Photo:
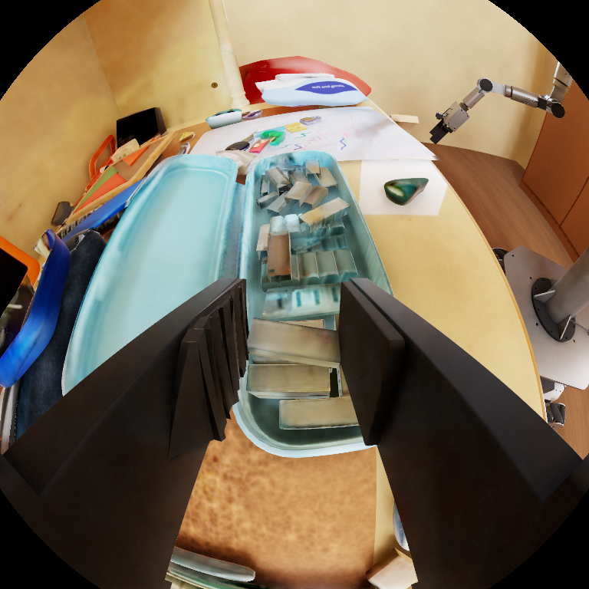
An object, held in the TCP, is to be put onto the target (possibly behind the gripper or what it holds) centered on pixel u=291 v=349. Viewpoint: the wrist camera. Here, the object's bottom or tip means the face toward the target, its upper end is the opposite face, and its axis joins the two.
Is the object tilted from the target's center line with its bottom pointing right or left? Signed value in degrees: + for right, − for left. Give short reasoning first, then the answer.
Bottom at [294, 346]
10 mm back along its center line: [294, 335]
If it were straight, that would be at [291, 336]
The difference has a component of 3.6 px right
At about 2.99 px/mm, that's 3.6 / 2.99 = 1.2 mm
Its upper end leans asin(1.2 / 10) = 7° that way, so its bottom points left
So: -7

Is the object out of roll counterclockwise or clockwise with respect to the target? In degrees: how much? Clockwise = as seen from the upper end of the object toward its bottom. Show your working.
Across its bottom, its midline runs from [252, 338] to [338, 353]
Matched to the target, that would run from [250, 345] to [338, 346]
So it's rolled about 9° clockwise
So: clockwise, 9°

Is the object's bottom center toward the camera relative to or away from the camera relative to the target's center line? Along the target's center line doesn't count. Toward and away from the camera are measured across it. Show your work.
Bottom at [294, 346], target at [291, 349]
Gap along the axis ≈ 8.0 mm
Pushed straight on, it lands at [297, 353]
Its miss has a component of 5.3 px toward the camera
Scale that way ≈ 2.31 px/mm
Offset = 5.3 / 2.31 = 2.3 mm
So: toward

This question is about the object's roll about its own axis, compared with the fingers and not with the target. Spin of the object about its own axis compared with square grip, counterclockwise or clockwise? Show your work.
Across its bottom, its midline runs from [252, 338] to [338, 353]
Square in the fingers, that would run from [250, 345] to [338, 345]
So it's rolled about 10° clockwise
So: clockwise
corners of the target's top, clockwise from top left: [253, 336], [332, 334], [333, 361], [251, 363]
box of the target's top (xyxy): [251, 334, 333, 363]
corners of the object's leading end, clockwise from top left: [256, 325], [340, 338], [336, 368], [248, 353]
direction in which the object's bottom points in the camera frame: [0.00, 0.56, 0.83]
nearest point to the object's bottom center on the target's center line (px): [289, 342]
